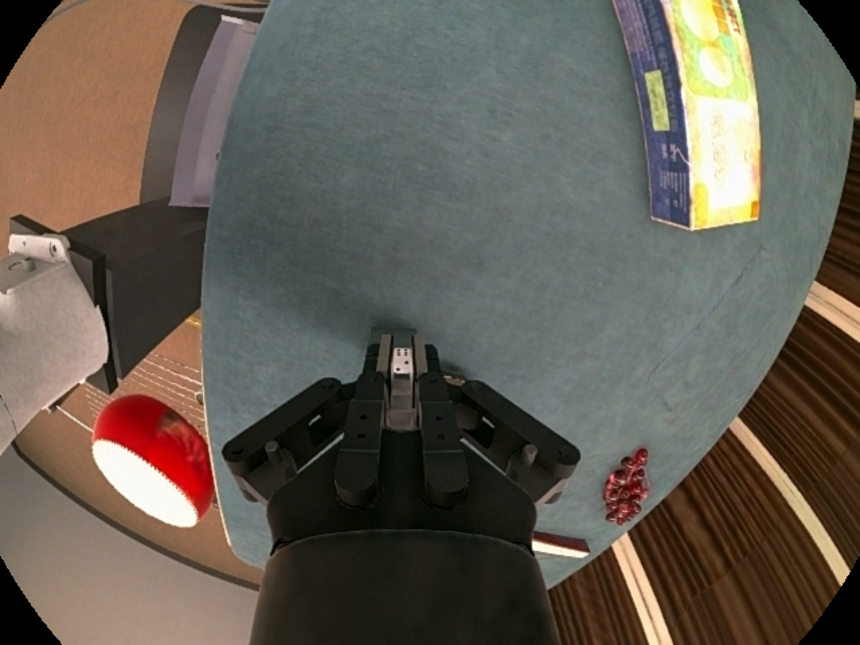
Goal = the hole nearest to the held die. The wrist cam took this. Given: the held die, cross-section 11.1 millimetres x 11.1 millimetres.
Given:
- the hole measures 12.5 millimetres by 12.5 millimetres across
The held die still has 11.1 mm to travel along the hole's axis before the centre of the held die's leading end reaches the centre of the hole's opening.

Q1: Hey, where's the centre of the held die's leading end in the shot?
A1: [402, 368]
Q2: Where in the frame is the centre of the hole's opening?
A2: [400, 386]
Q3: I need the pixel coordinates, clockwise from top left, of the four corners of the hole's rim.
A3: [390, 380], [411, 380], [411, 394], [389, 393]
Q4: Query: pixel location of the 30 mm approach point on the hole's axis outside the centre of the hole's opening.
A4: [402, 342]
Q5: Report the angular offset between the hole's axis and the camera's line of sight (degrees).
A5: 52°
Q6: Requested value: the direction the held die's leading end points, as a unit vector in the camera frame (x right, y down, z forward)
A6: [-0.06, 0.90, 0.44]
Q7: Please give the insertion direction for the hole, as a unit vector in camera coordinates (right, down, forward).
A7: [-0.07, 0.89, 0.45]
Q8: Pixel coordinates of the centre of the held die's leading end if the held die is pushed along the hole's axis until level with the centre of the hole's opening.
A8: [401, 384]
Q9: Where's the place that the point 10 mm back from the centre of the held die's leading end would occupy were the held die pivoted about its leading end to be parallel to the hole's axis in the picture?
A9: [402, 354]
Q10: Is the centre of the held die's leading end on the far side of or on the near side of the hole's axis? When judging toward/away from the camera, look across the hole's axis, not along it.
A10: far side
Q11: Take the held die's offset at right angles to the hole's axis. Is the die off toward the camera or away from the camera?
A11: away from the camera
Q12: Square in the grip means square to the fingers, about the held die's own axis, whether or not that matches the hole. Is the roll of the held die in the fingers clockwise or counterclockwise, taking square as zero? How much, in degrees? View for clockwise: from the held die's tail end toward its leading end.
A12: counterclockwise, 1°
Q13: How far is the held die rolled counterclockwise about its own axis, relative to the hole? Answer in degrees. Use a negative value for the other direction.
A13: 2
